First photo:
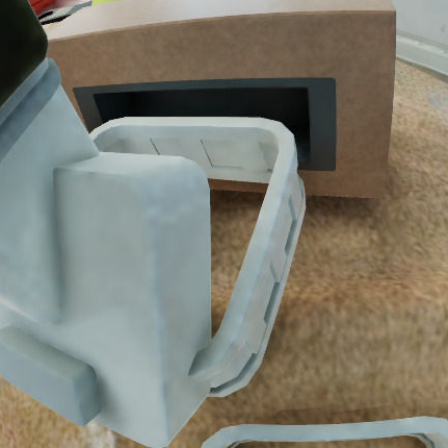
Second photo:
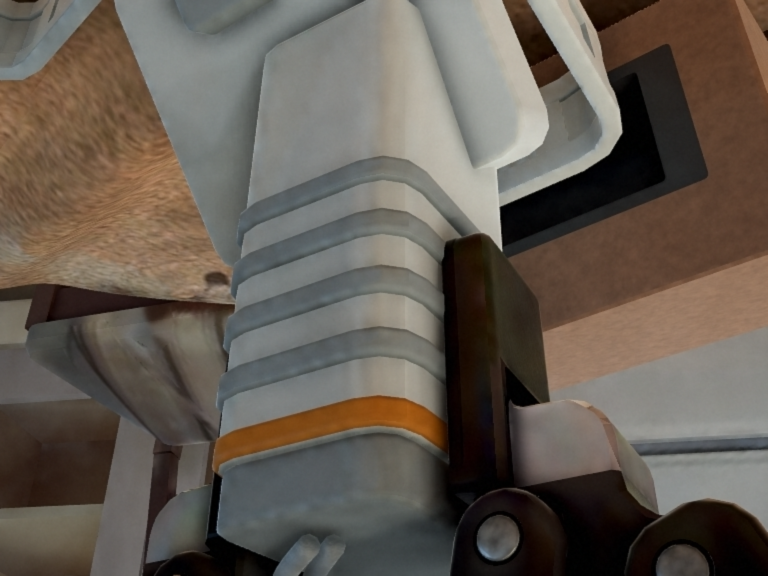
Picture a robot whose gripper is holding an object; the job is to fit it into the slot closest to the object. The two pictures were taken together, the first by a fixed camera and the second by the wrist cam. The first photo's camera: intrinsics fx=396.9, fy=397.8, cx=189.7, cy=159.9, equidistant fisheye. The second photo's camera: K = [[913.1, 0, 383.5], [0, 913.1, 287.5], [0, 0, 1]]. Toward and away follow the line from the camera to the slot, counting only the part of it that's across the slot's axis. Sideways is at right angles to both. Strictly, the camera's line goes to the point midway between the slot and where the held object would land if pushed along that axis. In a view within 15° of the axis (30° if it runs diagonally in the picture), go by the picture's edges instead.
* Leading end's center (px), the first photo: (199, 144)
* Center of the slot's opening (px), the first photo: (196, 125)
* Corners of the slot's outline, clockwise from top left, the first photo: (92, 93), (307, 87), (310, 163), (115, 155)
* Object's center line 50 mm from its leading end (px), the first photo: (138, 272)
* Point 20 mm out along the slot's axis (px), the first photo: (177, 160)
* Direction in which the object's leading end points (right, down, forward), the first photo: [0.36, -0.74, 0.57]
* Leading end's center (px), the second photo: (479, 172)
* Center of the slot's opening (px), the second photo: (500, 191)
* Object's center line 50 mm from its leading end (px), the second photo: (368, 37)
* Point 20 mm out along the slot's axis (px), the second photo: (456, 160)
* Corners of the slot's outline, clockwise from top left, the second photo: (368, 199), (636, 70), (666, 180), (380, 297)
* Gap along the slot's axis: 5.2 mm
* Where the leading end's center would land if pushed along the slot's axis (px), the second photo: (490, 179)
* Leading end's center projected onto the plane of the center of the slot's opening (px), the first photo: (204, 135)
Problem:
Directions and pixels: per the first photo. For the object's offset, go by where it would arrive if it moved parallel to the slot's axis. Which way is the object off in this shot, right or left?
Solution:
It's off to the right.
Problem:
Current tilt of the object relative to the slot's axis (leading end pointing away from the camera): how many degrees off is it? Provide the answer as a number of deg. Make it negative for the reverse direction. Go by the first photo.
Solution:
-12.1
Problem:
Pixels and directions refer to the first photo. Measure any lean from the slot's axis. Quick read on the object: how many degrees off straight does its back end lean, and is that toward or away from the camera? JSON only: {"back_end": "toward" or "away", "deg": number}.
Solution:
{"back_end": "away", "deg": 12.1}
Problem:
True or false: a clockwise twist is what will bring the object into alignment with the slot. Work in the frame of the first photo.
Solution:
True
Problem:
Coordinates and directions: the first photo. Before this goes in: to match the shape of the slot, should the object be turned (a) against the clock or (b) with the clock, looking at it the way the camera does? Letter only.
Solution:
b
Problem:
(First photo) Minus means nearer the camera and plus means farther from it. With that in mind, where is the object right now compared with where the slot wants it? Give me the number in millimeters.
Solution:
+2.3 mm
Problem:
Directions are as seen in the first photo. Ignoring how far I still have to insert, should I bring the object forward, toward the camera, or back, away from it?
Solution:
I should bring it forward.
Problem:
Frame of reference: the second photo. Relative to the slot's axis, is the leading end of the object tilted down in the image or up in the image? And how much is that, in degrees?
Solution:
Down, 10.9°
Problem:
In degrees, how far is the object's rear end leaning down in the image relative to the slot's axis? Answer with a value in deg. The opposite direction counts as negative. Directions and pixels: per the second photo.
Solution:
-10.9
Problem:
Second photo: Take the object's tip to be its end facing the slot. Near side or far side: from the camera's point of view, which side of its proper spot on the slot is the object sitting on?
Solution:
Far side
